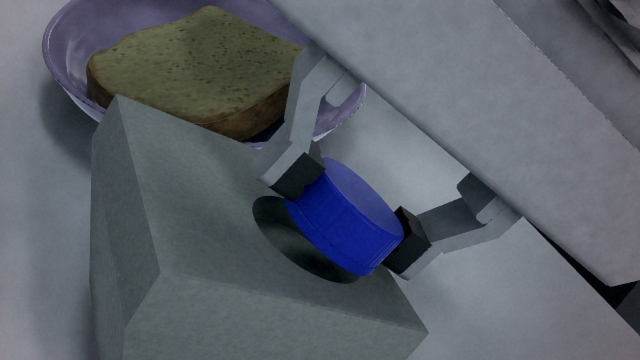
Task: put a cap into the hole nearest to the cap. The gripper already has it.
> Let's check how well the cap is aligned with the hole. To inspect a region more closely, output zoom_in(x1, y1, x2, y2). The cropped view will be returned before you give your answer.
zoom_in(170, 140, 380, 350)
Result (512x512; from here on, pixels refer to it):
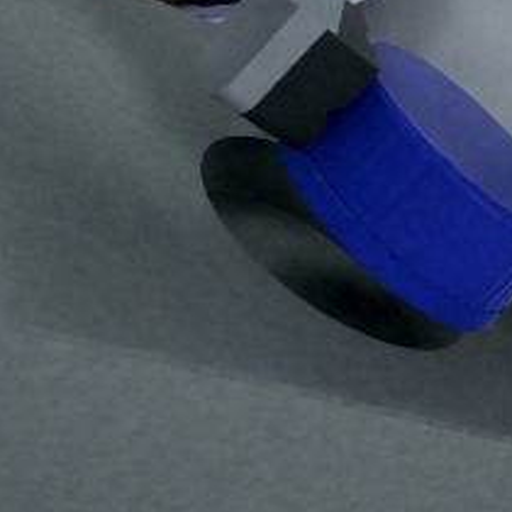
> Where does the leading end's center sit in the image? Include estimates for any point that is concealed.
(384, 223)
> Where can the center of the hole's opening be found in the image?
(337, 237)
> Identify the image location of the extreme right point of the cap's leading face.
(488, 322)
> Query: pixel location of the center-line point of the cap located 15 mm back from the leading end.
(457, 150)
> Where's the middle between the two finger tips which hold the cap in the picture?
(388, 209)
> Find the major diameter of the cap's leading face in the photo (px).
288 px
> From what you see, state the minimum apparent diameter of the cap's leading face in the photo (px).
90 px
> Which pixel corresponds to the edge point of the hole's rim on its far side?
(372, 191)
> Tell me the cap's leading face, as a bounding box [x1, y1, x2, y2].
[275, 120, 489, 332]
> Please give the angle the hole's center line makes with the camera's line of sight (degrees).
66°
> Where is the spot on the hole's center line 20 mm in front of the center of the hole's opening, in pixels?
(415, 130)
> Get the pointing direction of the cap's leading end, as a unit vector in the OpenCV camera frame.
[-0.66, 0.70, 0.27]
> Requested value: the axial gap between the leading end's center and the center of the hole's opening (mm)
6.2 mm
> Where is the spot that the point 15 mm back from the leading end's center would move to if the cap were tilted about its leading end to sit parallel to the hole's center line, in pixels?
(445, 142)
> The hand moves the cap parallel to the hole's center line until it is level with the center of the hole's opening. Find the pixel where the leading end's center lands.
(360, 256)
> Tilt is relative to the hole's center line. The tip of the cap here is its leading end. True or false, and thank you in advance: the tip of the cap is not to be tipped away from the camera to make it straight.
False
